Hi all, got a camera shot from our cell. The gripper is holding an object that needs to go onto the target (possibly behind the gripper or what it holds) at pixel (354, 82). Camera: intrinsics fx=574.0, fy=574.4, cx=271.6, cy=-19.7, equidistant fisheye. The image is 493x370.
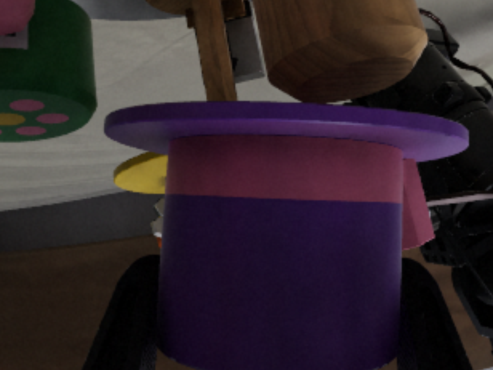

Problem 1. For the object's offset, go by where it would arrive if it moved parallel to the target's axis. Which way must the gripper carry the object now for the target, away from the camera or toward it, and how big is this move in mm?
Away from the camera, 6 mm.

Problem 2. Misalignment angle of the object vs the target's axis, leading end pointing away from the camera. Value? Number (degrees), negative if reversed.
-4

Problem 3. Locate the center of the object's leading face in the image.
[286, 137]

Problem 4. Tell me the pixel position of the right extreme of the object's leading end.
[464, 136]

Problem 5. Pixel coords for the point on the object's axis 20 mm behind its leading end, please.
[282, 231]

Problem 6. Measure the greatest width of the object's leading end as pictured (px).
362 px

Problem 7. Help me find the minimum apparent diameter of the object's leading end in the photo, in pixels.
55 px

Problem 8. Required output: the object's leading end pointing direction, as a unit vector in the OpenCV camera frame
[0.04, -0.91, 0.40]

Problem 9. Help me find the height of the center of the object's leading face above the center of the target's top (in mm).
10 mm

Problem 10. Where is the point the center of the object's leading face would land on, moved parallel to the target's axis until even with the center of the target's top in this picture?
[276, 92]

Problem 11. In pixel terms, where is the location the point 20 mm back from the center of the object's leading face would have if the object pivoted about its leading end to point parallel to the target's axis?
[305, 229]
